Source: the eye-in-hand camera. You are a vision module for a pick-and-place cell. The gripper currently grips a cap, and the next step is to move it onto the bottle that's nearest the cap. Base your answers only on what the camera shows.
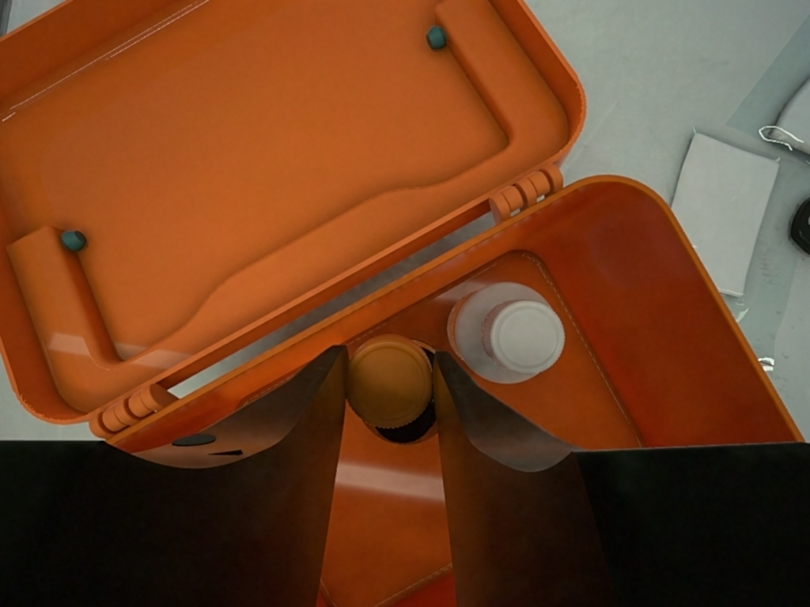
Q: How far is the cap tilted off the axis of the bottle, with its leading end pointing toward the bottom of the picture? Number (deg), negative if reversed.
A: -1

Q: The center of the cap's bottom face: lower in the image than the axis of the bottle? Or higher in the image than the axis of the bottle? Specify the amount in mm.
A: higher, 15 mm

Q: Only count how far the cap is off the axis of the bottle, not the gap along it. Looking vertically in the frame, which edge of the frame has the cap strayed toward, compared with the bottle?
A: The top edge

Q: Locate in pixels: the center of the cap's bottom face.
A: [390, 376]

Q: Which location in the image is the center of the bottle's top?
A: [402, 411]

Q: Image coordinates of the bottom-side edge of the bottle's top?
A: [402, 443]

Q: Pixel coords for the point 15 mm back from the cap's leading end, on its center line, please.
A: [388, 383]

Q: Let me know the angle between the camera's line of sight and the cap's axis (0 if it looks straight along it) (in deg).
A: 9 degrees

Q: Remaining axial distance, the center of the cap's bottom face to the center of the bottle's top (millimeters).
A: Can't tell exactly when looking along the axis: about 0 to 18 mm. A side view would settle it.

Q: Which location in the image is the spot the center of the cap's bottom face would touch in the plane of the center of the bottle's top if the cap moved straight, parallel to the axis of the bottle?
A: [391, 371]
